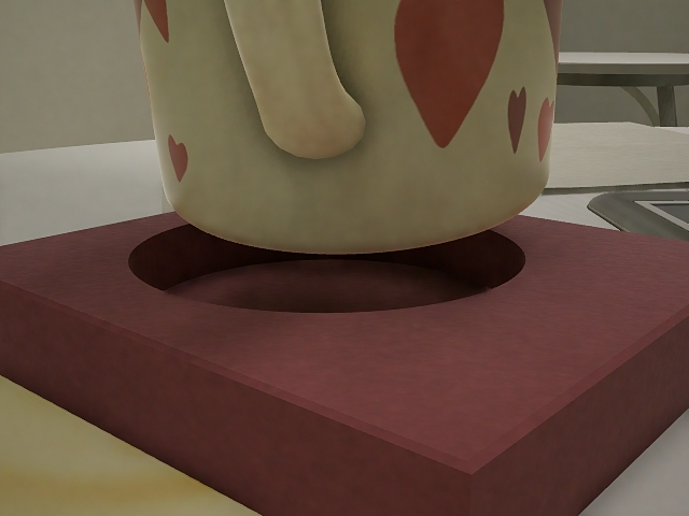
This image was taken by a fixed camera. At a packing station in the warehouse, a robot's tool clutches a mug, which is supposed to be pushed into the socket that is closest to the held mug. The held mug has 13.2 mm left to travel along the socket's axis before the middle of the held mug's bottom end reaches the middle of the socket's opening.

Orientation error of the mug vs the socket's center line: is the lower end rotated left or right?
right
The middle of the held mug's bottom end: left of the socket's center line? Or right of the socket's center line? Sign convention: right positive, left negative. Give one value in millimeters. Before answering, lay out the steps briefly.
Lower end at (355, 180), socket at (327, 248)
Gap along the axis ≈ 13.2 mm
Pushed straight in, it lands at (355, 240)
Its miss has a component of 27.9 px right
Scale that way ≈ 4.68 px/mm
Offset = 27.9 / 4.68 = 6.0 mm
Final answer: 6.0
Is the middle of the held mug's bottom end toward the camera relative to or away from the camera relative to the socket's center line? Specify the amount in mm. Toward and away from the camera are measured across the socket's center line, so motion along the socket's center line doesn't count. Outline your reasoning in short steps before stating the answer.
Lower end at (355, 180), socket at (327, 248)
Gap along the axis ≈ 13.2 mm
Pushed straight in, it lands at (355, 240)
Its miss has a component of 8.0 px away from the camera
Scale that way ≈ 1.18 px/mm
Offset = 8.0 / 1.18 = 6.8 mm
Final answer: 6.8 mm away
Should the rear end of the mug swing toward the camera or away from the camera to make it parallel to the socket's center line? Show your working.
If it were straight, the mug would be seen about 80° from end-on
It's seen about 70° from end-on
Its rear end leans 80 - 70 = 10° toward the camera, so its lower end points away from the camera
Final answer: away
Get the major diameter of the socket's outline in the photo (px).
397
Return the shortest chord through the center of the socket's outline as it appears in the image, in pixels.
104
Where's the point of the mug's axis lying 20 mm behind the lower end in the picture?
(351, 88)
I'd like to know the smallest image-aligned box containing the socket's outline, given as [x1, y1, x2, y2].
[128, 208, 525, 312]
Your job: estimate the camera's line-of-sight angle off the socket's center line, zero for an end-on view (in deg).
75
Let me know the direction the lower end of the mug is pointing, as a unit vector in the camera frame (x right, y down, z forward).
[0.05, 0.90, 0.43]
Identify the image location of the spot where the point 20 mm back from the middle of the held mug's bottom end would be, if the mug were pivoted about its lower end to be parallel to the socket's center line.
(356, 85)
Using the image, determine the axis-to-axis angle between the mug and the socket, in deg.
10
